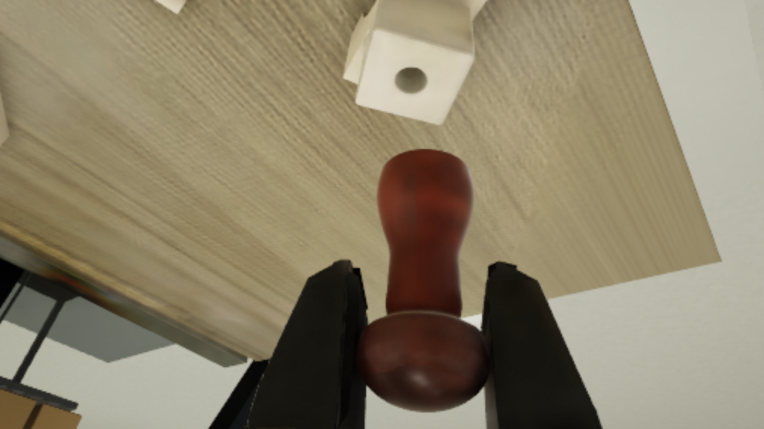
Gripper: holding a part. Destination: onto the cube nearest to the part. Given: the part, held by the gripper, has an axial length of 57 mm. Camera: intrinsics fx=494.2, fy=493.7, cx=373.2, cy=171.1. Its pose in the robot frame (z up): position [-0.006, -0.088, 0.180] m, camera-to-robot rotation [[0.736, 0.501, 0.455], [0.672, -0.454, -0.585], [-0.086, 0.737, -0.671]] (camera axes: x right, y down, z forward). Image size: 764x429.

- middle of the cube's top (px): (410, 82)
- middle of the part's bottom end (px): (425, 175)
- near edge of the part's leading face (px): (427, 146)
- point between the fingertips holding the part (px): (422, 284)
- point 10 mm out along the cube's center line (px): (409, 103)
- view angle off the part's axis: 54°
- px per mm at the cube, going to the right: 3.3
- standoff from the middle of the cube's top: 33 mm
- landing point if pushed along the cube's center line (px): (427, 96)
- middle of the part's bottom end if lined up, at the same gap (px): (406, 161)
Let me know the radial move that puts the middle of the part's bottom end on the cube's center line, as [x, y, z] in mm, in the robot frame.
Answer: [-7.4, 0.2, 0.0]
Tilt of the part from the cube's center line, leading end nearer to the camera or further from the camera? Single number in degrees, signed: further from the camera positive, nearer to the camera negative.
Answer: -6
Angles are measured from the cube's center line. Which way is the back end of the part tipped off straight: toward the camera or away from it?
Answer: The back end is tipped away from the camera.
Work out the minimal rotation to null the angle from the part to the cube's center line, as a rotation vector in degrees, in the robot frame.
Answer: [-4, -4, 0]
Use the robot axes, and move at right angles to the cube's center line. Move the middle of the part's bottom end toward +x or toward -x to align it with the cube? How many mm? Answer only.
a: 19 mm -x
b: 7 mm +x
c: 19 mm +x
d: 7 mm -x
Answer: d
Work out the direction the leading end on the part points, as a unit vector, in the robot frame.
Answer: [-0.08, 0.07, -1.00]
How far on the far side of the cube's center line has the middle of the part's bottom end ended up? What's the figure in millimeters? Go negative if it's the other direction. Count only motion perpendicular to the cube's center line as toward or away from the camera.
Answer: 5
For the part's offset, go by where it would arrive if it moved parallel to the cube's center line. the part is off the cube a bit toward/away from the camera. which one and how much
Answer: away, 5 mm
